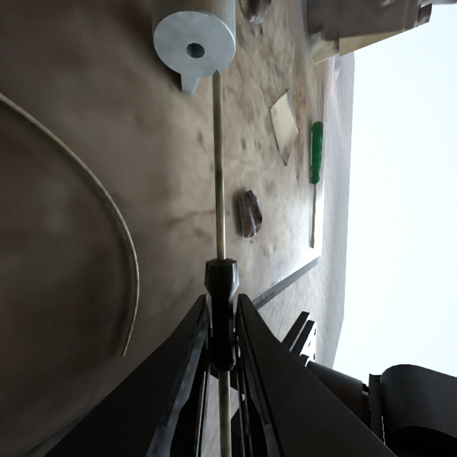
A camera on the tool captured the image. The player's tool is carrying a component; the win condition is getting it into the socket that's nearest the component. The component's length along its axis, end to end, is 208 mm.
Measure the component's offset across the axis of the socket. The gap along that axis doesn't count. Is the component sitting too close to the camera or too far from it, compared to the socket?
Too far
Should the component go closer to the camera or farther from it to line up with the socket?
Closer
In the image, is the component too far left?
No
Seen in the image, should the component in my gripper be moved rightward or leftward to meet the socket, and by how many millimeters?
Leftward, 8.2 mm
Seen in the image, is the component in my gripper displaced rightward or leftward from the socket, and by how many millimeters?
Rightward, 8.2 mm
